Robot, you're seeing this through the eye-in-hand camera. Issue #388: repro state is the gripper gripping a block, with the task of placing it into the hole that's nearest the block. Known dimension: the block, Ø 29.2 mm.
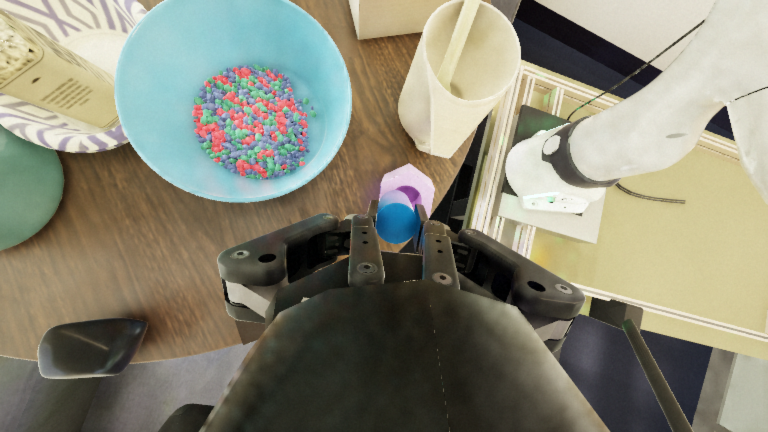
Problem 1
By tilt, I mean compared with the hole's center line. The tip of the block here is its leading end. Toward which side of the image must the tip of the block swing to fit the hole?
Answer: Right
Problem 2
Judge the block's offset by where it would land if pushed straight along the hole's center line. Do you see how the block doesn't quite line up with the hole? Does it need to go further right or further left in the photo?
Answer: It needs to go further right.
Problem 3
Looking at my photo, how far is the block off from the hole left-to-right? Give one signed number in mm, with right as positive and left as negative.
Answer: -10.0 mm
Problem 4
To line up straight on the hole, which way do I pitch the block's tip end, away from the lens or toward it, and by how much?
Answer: Toward the lens, 8°
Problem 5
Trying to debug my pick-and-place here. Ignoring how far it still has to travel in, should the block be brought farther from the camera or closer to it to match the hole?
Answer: Closer
